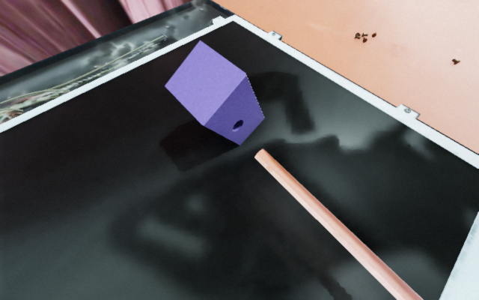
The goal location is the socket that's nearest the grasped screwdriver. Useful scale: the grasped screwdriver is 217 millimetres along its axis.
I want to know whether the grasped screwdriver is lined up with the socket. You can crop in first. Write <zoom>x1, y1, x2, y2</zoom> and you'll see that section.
<zoom>190, 80, 310, 200</zoom>
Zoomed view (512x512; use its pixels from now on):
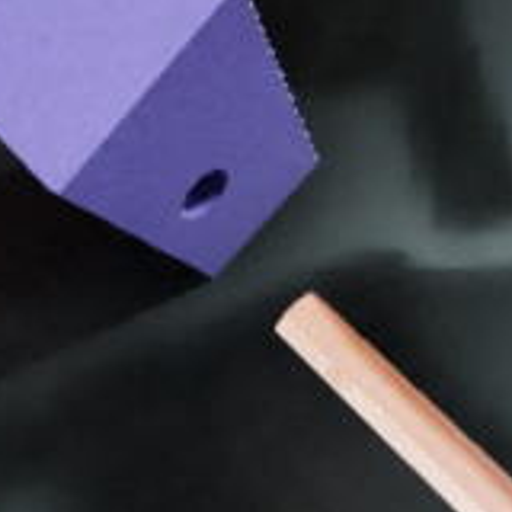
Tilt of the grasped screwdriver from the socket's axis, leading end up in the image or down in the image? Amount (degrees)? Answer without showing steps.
up, 1 deg
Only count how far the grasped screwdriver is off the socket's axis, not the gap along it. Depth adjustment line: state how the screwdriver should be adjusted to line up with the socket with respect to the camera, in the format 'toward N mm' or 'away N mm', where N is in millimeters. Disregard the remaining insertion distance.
away 2.9 mm
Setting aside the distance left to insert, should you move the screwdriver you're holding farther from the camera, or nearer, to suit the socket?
Farther
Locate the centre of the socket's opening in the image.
[204, 194]
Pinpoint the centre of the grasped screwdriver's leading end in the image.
[294, 311]
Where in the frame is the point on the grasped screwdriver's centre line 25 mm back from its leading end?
[471, 483]
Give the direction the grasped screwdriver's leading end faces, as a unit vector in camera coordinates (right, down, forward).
[-0.66, -0.68, 0.34]
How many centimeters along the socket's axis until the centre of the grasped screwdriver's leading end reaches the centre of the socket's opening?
1.93 cm
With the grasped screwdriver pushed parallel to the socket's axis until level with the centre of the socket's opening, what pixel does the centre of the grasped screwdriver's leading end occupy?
[181, 205]
